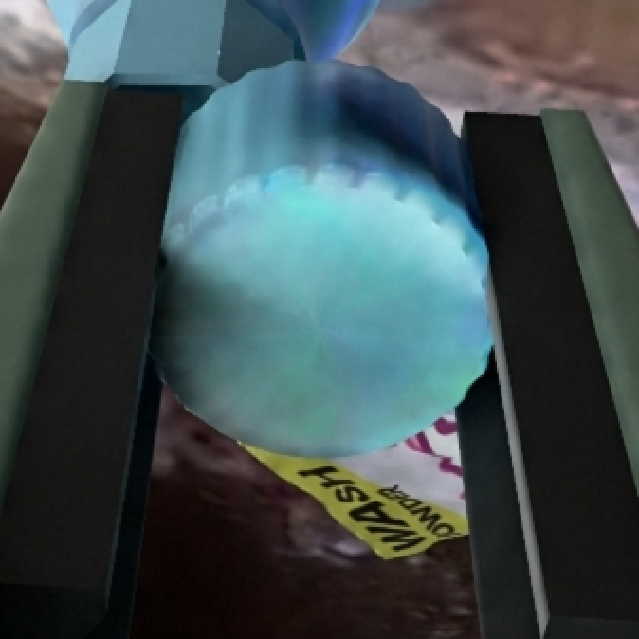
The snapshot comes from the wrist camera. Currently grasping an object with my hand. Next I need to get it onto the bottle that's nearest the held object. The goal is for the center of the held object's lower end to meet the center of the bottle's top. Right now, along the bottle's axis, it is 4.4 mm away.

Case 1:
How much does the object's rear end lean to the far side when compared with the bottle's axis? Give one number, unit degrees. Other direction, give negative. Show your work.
If it were straight, the object would be seen about 43° from end-on
It's seen about 34° from end-on
Its rear end leans 43 - 34 = 9° to the near side, so its leading end points to the far side
Answer: -9
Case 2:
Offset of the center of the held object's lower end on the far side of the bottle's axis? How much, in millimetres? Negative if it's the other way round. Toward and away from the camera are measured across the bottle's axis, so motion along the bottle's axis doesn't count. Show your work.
Leading end at x=317, y=197, bottle at x=172, y=168
Gap along the axis ≈ 4.4 mm
Pushed straight on, it lands at x=317, y=167
Its miss has a component of 12.6 px to the near side
Scale that way ≈ 7.28 px/mm
Offset = 12.6 / 7.28 = 1.7 mm
Answer: -1.7
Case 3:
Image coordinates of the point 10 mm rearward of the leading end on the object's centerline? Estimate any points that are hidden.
x=318, y=258
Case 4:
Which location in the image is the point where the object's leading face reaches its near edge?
x=332, y=55
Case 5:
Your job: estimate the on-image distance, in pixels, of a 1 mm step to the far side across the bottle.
7.2
